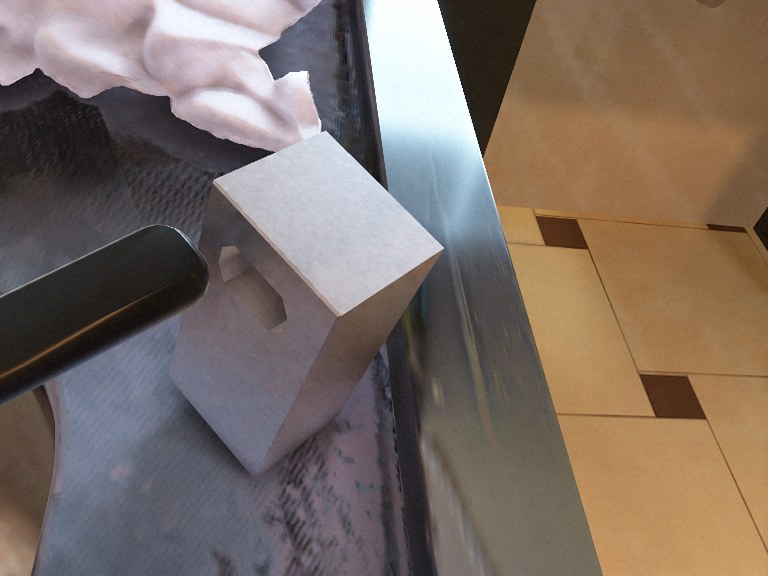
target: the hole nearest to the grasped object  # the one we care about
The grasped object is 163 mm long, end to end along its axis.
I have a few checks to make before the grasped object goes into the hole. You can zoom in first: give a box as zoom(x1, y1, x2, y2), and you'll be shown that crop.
zoom(0, 130, 430, 560)
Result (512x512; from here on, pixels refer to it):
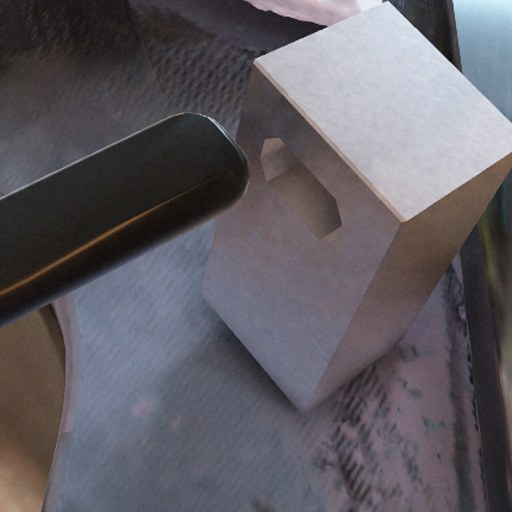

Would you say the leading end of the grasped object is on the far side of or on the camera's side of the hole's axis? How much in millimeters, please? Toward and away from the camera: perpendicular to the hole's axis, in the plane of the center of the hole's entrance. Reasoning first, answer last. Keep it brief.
Leading end at (231, 146), hole at (299, 190)
Gap along the axis ≈ 3.0 mm
Pushed straight in, it lands at (246, 139)
Its miss has a component of 21.9 px away from the camera
Scale that way ≈ 2.93 px/mm
Offset = 21.9 / 2.93 = 7.5 mm
=> 7.5 mm to the far side

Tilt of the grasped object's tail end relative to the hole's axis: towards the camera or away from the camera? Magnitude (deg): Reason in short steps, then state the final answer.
If it were straight, the grasped object would be seen about 63° from end-on
It's seen about 65° from end-on
Its tail end leans 65 - 63 = 2° away from the camera, so its leading end points towards the camera
=> 2 deg away

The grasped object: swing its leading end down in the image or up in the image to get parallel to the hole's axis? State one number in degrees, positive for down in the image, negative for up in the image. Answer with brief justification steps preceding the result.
Leading end at (231, 146)
30 mm back along its center line: (60, 231)
If it were straight, that would be at (62, 231)
The difference has a component of 1.5 px up in the image
At about 7.0 px/mm, that's 1.5 / 7.0 = 0.2 mm
Its tail end leans asin(0.2 / 30) = 0° that way
=> 0

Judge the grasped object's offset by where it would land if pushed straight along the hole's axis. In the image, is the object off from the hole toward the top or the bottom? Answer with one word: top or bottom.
top

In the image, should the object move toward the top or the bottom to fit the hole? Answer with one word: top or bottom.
bottom

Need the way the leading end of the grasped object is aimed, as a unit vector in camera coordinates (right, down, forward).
[0.68, -0.44, 0.59]
